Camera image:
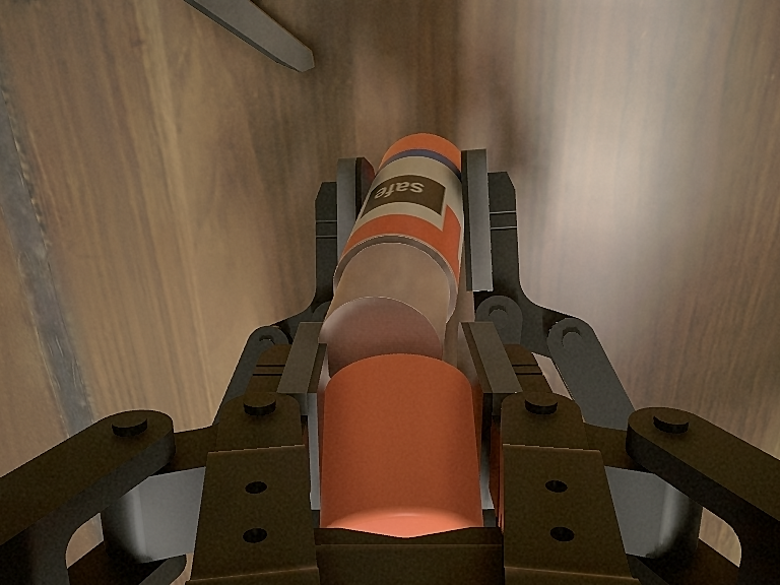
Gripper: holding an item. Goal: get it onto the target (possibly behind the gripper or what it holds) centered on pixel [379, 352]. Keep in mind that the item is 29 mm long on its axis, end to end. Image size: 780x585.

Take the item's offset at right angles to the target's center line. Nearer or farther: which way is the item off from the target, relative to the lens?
Farther

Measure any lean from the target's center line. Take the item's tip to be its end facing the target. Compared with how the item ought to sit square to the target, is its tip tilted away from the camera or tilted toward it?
Toward it

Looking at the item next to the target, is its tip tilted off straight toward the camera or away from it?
Its tip is tilted off toward the camera.

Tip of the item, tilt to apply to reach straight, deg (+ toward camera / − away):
-21°

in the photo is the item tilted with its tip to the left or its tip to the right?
left

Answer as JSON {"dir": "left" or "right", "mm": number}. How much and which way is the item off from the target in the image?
{"dir": "right", "mm": 5}
